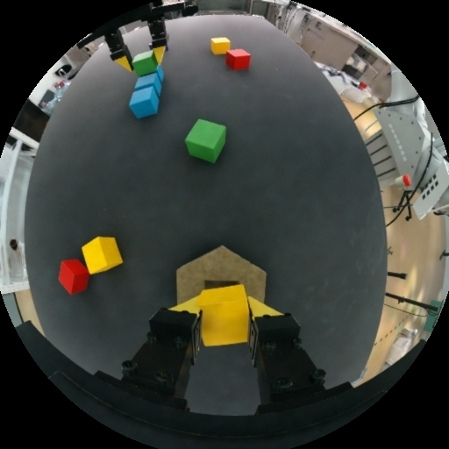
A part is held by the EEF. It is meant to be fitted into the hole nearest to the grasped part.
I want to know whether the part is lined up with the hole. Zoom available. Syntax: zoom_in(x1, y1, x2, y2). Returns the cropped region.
zoom_in(180, 240, 280, 340)
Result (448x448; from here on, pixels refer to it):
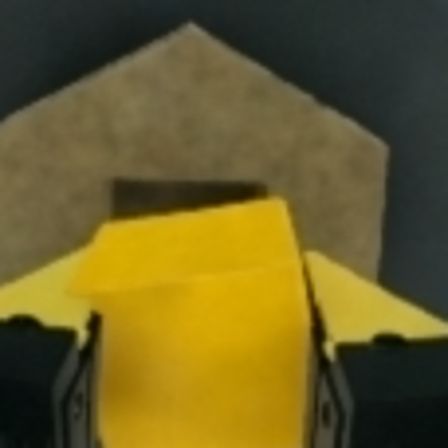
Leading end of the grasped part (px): [207, 293]
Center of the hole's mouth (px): [183, 256]
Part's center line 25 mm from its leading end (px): [201, 363]
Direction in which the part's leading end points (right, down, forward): [0.04, 0.10, 0.99]
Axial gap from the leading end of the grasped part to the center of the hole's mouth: 18.7 mm
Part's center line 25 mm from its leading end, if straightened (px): [213, 364]
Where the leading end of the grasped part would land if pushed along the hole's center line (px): [203, 254]

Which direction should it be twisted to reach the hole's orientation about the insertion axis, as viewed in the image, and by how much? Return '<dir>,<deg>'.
clockwise,12

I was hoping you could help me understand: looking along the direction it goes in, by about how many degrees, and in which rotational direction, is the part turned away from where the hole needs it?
12° counterclockwise

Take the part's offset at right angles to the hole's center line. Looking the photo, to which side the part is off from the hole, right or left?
Right

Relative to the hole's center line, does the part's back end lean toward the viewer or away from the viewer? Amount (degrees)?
Toward, 1 degree

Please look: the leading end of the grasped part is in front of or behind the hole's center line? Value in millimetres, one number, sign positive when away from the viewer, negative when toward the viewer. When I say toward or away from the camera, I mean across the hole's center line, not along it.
-0.3

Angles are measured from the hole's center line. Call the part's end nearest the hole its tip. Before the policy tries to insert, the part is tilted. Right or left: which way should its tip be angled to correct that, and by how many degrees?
Left, 4 degrees

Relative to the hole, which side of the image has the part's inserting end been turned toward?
Right
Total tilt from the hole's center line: 4 degrees
